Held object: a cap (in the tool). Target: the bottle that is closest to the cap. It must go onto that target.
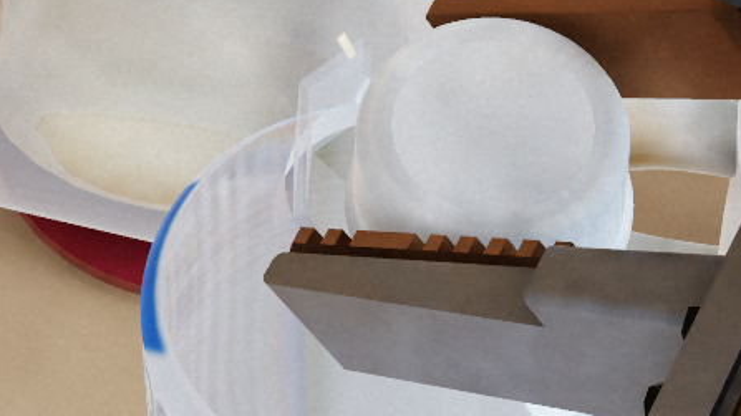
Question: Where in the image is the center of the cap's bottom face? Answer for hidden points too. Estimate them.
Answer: (487, 207)

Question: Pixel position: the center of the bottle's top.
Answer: (401, 122)

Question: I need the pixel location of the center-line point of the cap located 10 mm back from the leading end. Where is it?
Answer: (490, 160)

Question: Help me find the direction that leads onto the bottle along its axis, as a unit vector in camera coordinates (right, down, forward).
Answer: [0.04, 0.60, 0.80]

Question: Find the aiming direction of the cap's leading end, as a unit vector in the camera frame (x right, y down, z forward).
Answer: [0.07, 0.53, 0.84]

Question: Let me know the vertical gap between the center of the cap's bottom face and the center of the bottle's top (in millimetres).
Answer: 4.2

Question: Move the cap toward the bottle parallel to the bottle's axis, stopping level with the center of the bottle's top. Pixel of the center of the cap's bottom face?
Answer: (485, 229)

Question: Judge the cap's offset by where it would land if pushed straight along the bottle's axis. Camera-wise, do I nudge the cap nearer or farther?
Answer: farther

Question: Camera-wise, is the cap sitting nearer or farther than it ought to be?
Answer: nearer

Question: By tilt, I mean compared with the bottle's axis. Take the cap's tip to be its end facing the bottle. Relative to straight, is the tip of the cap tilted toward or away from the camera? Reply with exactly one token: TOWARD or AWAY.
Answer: AWAY

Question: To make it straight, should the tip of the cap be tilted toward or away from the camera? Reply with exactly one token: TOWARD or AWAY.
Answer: TOWARD
